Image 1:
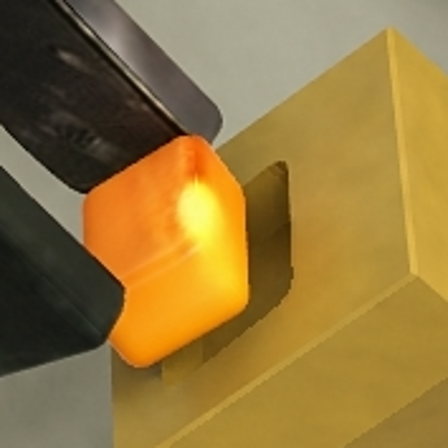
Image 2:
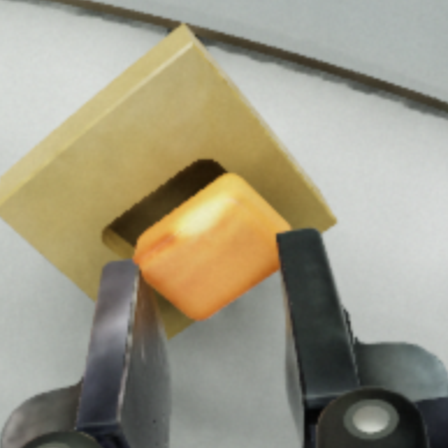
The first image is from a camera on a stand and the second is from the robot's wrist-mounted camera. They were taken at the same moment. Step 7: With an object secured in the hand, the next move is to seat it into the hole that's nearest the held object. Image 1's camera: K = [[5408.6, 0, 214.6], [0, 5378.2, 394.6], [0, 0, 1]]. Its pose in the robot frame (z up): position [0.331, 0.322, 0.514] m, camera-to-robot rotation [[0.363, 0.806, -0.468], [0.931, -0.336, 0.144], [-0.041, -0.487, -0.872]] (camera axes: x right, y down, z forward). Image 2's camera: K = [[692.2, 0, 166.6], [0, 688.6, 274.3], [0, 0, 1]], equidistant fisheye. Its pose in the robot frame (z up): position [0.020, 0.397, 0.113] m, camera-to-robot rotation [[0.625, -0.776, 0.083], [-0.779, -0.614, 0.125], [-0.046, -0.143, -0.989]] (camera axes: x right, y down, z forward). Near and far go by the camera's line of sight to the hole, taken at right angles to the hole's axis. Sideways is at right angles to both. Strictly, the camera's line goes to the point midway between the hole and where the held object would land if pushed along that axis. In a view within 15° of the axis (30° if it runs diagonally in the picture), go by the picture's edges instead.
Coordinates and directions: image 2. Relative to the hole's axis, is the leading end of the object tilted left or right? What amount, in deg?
3 deg right
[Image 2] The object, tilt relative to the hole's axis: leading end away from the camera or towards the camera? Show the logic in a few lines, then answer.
If it were straight, the object would be seen about 31° from end-on
It's seen about 22° from end-on
Its rear end leans 31 - 22 = 9° towards the camera, so its leading end points away from the camera
So: Away
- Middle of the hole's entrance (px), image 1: (225, 272)
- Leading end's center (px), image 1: (195, 286)
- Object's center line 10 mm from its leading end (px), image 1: (147, 229)
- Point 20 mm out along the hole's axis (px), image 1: (105, 170)
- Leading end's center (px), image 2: (212, 231)
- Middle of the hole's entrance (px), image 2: (187, 228)
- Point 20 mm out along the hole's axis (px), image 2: (201, 293)
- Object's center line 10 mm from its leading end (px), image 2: (215, 255)
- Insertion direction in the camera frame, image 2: [-0.08, -0.55, 0.83]
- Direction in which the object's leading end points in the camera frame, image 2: [0.01, -0.43, 0.90]
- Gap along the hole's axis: 3.1 mm
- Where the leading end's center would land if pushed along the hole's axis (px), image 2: (210, 222)
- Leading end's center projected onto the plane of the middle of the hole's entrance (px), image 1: (214, 301)
